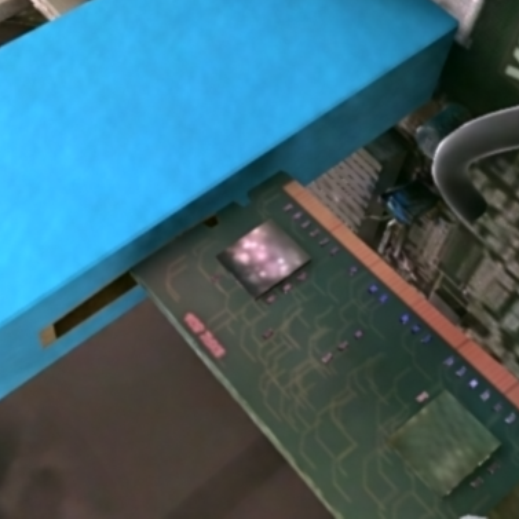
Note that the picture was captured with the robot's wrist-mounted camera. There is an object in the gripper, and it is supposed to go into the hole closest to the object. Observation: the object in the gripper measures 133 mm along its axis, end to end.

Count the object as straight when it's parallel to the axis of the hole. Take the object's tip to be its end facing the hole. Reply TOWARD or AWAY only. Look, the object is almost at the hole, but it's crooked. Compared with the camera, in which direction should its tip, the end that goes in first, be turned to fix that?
TOWARD
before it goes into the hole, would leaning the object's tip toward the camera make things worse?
no
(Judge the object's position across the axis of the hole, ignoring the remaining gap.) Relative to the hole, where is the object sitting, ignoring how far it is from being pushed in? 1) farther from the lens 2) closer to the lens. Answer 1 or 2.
2
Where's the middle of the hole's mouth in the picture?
(144, 269)
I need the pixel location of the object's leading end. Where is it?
(209, 218)
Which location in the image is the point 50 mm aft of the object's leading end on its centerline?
(448, 467)
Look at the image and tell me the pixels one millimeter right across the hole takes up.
6.2
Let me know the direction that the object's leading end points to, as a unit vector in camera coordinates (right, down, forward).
[-0.60, -0.58, 0.56]
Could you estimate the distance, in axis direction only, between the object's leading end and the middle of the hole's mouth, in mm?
2.0 mm
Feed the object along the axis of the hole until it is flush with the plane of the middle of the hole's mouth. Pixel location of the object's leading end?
(201, 210)
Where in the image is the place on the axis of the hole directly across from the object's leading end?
(152, 278)
